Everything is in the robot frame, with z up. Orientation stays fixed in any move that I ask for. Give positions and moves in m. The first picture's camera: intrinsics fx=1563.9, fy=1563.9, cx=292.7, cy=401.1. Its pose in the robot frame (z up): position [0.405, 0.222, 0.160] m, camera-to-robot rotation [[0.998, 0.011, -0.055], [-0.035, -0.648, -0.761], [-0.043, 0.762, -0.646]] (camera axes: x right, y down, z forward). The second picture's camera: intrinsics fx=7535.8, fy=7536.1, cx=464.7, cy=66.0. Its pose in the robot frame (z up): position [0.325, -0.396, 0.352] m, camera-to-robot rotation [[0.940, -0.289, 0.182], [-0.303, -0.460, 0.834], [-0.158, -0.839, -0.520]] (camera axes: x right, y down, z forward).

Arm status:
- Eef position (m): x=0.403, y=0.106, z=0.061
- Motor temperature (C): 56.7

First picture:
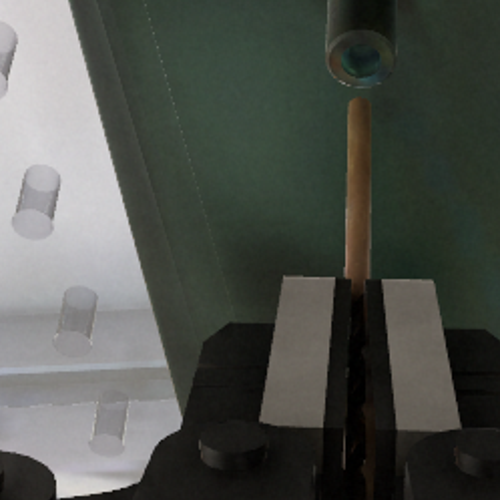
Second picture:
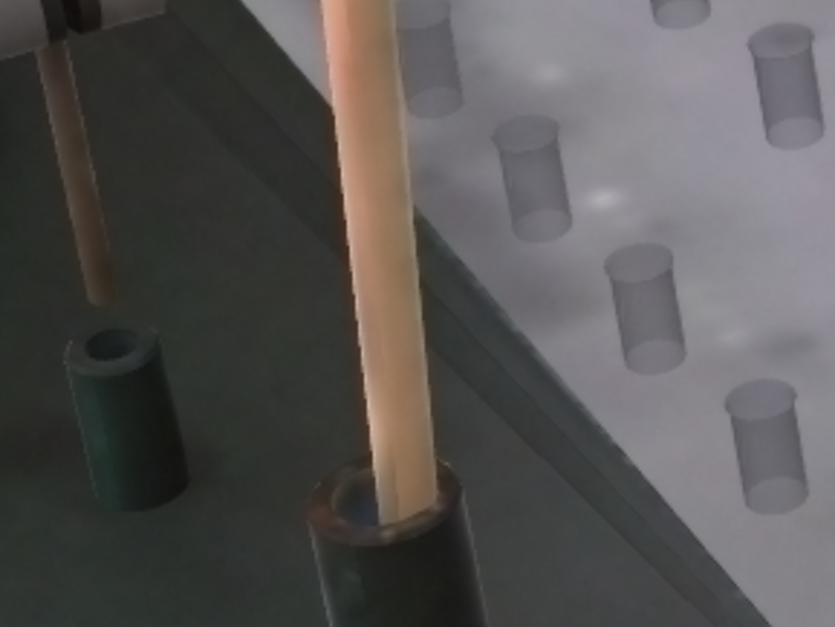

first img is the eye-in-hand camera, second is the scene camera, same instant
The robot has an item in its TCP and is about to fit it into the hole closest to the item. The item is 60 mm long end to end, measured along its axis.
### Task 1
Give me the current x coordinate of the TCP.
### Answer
0.403 m
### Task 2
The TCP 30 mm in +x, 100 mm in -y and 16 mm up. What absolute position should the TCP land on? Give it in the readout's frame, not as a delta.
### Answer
x=0.433, y=0.006, z=0.077
